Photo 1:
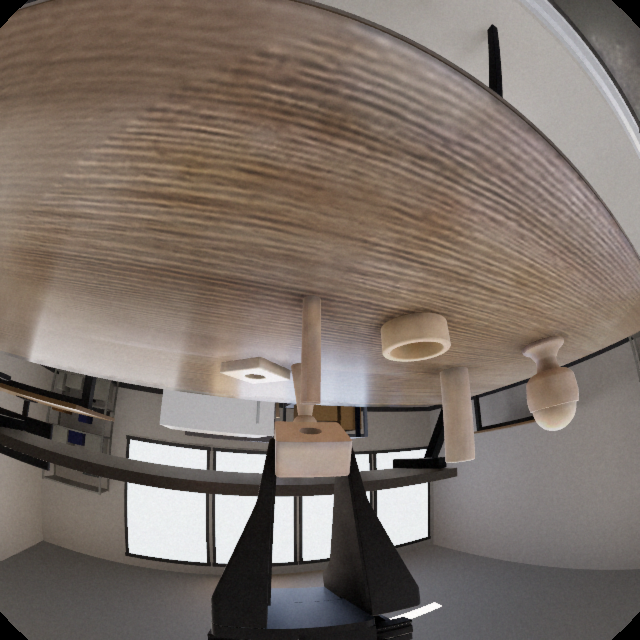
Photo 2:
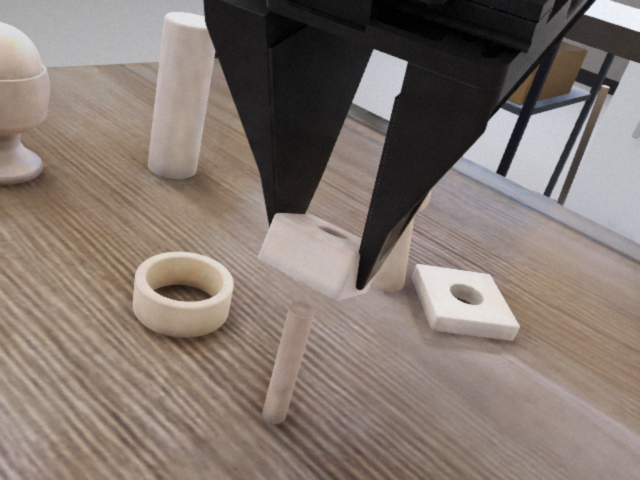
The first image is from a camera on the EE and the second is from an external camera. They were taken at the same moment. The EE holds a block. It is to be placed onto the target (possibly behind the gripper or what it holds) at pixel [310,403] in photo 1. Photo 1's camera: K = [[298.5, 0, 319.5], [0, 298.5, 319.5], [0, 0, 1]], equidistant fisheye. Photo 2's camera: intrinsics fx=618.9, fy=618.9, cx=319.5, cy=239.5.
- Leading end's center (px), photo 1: (310, 430)
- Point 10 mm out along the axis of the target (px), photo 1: (310, 427)
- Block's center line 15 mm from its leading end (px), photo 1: (309, 462)
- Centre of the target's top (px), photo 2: (302, 308)
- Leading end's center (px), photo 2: (313, 276)
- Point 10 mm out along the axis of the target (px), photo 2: (308, 284)
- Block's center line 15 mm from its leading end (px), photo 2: (331, 233)
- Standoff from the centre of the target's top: 11.4 mm
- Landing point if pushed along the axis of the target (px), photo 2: (306, 303)
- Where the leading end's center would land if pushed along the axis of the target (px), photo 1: (310, 404)
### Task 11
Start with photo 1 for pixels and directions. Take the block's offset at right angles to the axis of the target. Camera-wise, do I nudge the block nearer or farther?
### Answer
nearer
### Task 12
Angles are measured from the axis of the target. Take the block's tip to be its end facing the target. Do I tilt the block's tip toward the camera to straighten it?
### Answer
No.
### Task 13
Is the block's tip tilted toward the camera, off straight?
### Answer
Yes.
